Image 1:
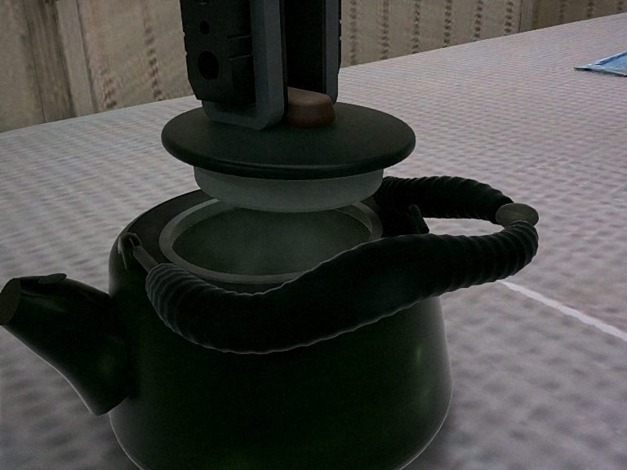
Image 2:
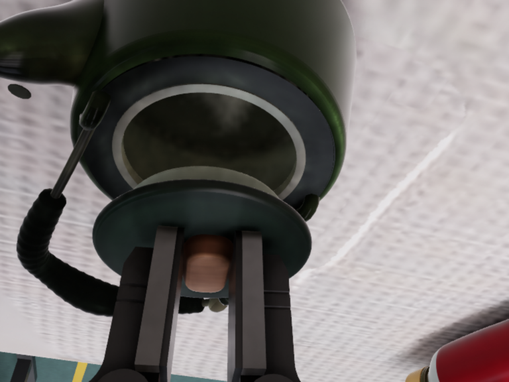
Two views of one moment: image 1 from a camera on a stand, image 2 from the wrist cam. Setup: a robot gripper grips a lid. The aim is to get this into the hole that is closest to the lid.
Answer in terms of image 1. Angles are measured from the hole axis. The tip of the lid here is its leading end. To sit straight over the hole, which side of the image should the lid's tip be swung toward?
Right
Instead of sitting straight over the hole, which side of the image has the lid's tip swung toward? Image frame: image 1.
Left
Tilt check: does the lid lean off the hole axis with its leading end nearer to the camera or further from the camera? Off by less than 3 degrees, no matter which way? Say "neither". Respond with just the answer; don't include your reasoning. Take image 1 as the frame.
neither
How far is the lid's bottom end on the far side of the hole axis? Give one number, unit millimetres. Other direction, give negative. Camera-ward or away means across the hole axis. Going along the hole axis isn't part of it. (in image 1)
-4.0
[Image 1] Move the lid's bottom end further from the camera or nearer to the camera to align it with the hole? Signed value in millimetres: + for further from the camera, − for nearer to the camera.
4.0
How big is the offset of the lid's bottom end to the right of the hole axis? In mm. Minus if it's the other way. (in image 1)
5.4
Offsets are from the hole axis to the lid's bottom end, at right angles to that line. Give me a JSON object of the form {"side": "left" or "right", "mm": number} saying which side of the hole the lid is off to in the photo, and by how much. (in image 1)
{"side": "right", "mm": 5.4}
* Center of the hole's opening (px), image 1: [271, 227]
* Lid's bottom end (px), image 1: [289, 177]
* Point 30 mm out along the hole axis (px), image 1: [263, 117]
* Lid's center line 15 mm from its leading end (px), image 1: [289, 119]
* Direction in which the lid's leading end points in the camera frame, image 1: [-0.03, 0.91, 0.42]
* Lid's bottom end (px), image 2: [206, 214]
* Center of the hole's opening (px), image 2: [209, 162]
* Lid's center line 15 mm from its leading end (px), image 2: [203, 258]
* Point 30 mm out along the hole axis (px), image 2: [200, 242]
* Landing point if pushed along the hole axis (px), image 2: [210, 176]
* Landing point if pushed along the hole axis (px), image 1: [292, 231]
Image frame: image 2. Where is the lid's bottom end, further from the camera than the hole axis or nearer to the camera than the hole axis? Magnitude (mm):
6.6 mm further
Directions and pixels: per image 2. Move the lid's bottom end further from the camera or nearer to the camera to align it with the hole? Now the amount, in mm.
6.6 mm nearer
